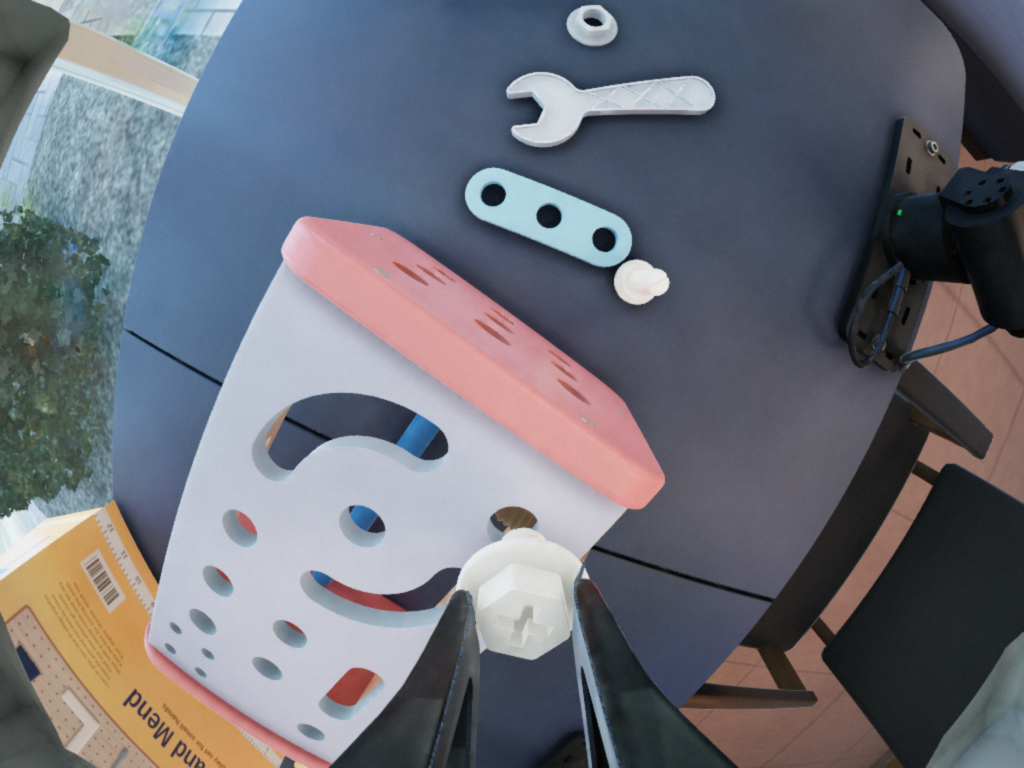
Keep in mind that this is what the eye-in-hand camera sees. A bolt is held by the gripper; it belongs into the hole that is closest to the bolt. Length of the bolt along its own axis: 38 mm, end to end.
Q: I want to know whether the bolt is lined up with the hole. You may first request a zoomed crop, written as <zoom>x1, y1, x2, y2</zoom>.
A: <zoom>360, 400, 600, 640</zoom>
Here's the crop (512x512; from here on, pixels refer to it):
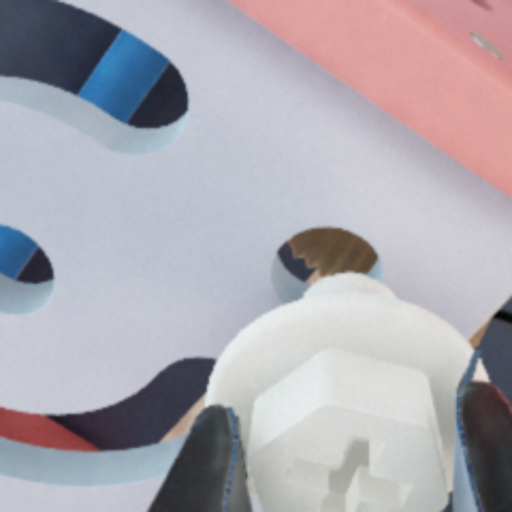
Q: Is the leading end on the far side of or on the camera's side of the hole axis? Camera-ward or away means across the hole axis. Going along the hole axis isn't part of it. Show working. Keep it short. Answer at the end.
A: Leading end at [346, 309], hole at [326, 275]
Gap along the axis ≈ 1.6 mm
Pushed straight in, it lands at [346, 303]
Its miss has a component of 26.5 px away from the camera
Scale that way ≈ 5.99 px/mm
Offset = 26.5 / 5.99 = 4.4 mm
So: Far side
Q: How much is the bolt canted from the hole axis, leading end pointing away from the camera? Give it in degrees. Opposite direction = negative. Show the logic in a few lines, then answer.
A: If it were straight, the bolt would be seen about 33° from end-on
It's seen about 30° from end-on
Its tail end leans 33 - 30 = 3° towards the camera, so its leading end points away from the camera
So: 3
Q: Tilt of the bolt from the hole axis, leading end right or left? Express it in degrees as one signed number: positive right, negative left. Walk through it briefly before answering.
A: Leading end at [346, 309]
30 mm back along its center line: [345, 440]
If it were straight, that would be at [342, 451]
The difference has a component of 2.8 px right
At about 9.0 px/mm, that's 2.8 / 9.0 = 0.3 mm
Its tail end leans asin(0.3 / 30) = 1° that way, so its leading end points left
So: -1
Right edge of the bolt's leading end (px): [393, 310]
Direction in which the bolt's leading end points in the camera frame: [0.02, -0.17, 0.99]
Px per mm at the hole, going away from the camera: 6.1
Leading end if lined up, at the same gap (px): [326, 281]
